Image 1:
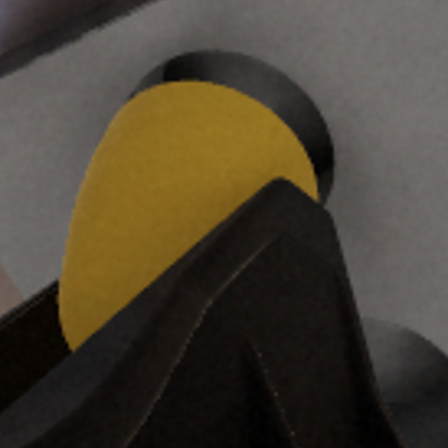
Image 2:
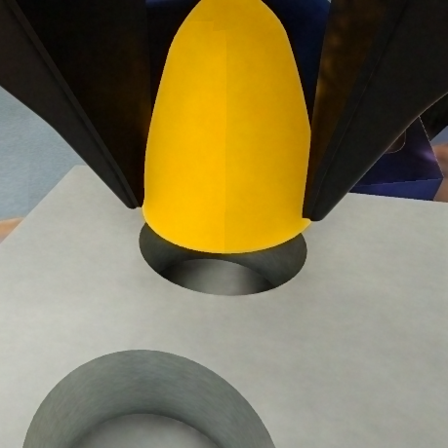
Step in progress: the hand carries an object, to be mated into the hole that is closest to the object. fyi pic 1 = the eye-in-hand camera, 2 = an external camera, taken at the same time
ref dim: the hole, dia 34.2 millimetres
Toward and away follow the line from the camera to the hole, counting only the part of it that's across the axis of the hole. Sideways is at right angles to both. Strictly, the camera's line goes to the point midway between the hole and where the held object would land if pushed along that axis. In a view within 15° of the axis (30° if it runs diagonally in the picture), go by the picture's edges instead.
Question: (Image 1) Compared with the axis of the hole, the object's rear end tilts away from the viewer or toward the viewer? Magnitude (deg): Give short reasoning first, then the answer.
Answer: If it were straight, the object would be seen about 33° from end-on
It's seen about 37° from end-on
Its rear end leans 37 - 33 = 4° away from the viewer, so its leading end points toward the viewer
Answer: 4 deg away
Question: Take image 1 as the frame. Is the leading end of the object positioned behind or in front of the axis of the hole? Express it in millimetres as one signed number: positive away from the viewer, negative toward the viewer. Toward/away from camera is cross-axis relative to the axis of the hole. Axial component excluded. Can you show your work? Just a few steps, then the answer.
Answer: Image 1: leading end at [208, 181], hole at [224, 155]
Image 2: leading end at [223, 203], hole at [217, 238]
Let g be the gap along the axis, d the offset away from image 1's camera, and s the offset to the right in image 1
s ≈ 0.0 mm
In image 1 it looks 4.4 mm out along the axis: 0.52 g + 0.86 d = 4.4
In image 2 it looks 7.4 mm out along the axis: 0.79 g - 0.26 d - 0.56 s = 7.4
Solving: g = 9.2 mm, d = -0.5 mm
Answer: -0.5
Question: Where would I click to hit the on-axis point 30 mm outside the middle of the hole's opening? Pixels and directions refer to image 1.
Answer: [160, 260]
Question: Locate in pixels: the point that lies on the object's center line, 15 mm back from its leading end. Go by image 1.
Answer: [171, 239]
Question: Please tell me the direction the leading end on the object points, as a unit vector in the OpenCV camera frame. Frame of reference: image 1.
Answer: [0.29, -0.45, 0.84]
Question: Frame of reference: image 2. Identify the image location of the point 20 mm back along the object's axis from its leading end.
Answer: [224, 109]
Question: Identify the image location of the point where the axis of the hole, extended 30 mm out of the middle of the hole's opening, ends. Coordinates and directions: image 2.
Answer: [230, 103]
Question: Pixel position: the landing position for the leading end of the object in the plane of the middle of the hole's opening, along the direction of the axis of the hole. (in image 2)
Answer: [220, 238]
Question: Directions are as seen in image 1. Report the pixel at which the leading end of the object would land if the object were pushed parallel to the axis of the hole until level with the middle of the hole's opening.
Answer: [225, 153]
